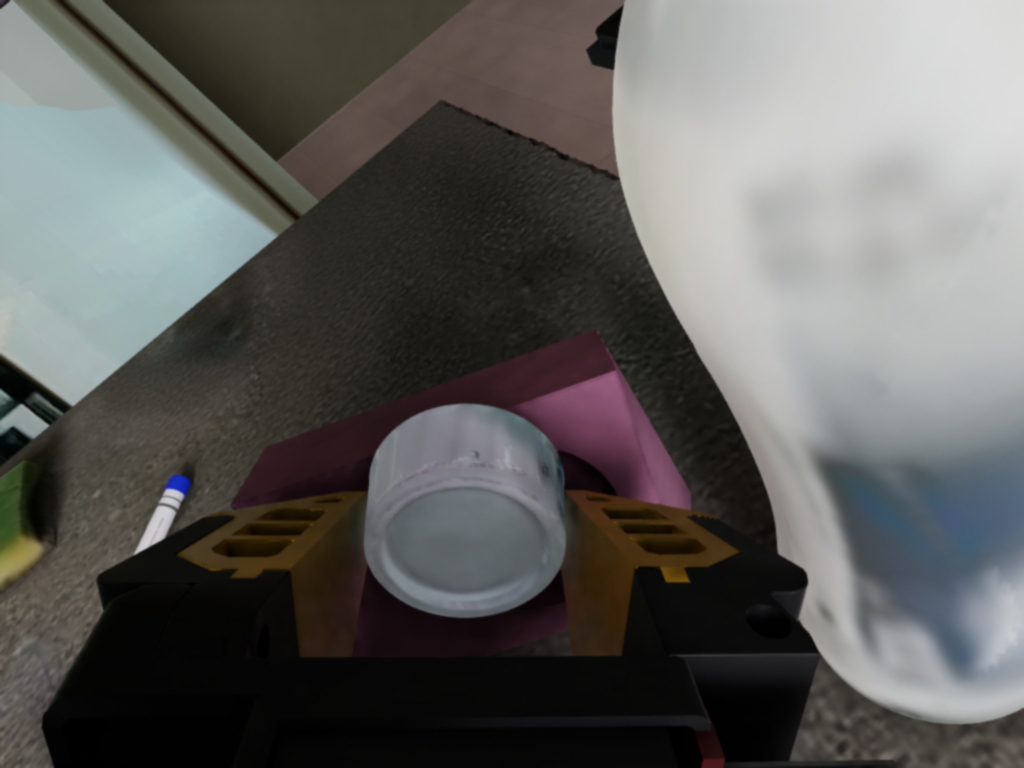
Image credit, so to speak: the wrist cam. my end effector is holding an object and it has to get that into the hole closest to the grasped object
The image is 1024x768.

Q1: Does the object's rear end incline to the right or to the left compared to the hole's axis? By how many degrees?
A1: left, 0.5 degrees

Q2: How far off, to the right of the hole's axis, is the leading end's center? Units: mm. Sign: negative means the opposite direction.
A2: -14.5

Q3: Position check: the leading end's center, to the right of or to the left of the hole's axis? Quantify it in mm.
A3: left, 14.5 mm

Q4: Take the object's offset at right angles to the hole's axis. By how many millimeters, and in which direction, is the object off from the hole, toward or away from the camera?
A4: 19.5 mm toward the camera

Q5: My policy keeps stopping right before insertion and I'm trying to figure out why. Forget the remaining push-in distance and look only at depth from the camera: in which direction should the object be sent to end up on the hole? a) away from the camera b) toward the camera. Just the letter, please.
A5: a

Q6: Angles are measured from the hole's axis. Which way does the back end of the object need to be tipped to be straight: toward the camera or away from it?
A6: The back end needs to be tipped toward the camera.

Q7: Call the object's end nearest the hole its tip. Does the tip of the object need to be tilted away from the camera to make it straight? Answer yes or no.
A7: yes
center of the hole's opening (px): [527, 532]
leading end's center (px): [467, 482]
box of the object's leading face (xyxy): [370, 402, 563, 552]
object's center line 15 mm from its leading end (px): [466, 526]
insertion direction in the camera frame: [-0.04, -0.39, 0.92]
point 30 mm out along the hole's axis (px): [536, 611]
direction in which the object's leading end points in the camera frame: [-0.03, -0.53, 0.85]
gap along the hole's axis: 6.8 mm
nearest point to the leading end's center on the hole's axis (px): [529, 548]
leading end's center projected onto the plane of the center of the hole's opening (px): [468, 468]
